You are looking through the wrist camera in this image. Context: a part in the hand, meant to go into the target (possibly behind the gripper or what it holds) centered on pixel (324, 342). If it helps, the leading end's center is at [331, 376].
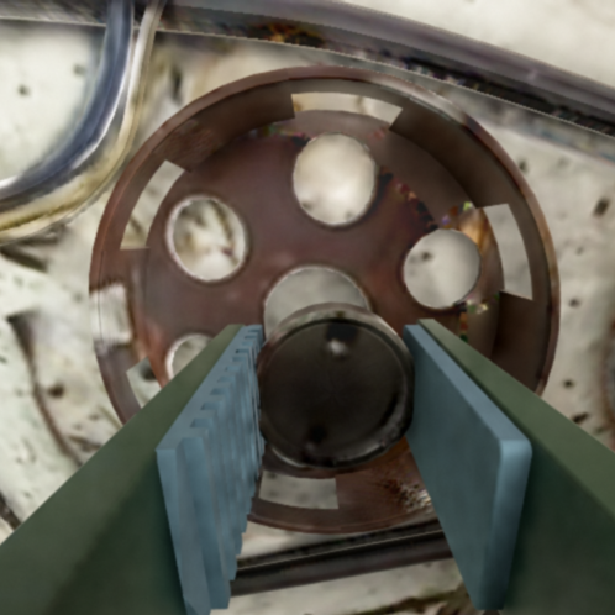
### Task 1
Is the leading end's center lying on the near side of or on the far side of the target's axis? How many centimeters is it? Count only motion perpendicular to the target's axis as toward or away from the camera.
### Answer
0.74 cm to the far side
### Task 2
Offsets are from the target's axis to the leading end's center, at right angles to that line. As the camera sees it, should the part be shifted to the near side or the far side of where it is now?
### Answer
the near side
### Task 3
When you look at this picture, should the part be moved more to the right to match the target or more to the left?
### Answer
left
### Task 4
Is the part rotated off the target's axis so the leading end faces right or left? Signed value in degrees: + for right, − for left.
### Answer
0
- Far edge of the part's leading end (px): [335, 443]
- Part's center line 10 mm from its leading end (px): [332, 394]
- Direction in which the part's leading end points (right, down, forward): [0.01, -0.30, 0.95]
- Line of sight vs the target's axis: 15 degrees
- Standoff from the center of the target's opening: 0.08 cm
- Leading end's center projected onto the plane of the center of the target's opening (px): [331, 375]
